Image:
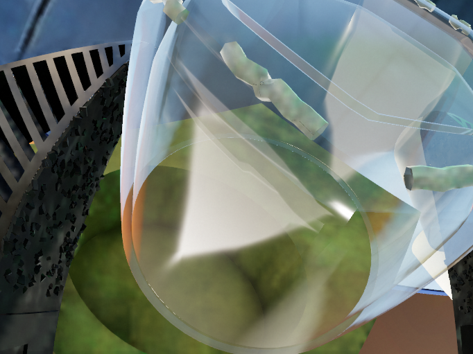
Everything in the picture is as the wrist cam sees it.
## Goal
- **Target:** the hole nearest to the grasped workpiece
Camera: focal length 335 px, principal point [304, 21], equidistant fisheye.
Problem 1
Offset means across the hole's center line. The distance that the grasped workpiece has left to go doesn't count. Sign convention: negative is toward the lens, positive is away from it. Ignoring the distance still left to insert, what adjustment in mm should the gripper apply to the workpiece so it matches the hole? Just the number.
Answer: -4.7

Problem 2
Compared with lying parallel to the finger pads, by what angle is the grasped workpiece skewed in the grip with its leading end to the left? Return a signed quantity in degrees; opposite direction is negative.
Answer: 0

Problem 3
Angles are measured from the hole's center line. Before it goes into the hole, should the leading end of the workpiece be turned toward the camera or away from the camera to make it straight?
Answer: toward

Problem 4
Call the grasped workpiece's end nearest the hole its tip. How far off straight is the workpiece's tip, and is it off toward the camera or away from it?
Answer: 16°, away from the camera

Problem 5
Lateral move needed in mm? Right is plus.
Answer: -13.8 mm

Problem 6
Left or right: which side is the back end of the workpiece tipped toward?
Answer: Left

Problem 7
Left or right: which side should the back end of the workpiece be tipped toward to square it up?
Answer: Right
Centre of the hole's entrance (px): [191, 250]
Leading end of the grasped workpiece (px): [259, 229]
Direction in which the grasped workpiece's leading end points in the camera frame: [-0.34, 0.85, 0.41]
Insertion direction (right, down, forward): [-0.43, 0.89, 0.15]
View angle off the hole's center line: 38°
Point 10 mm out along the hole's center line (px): [200, 232]
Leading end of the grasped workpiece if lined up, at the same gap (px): [208, 215]
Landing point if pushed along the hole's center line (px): [237, 262]
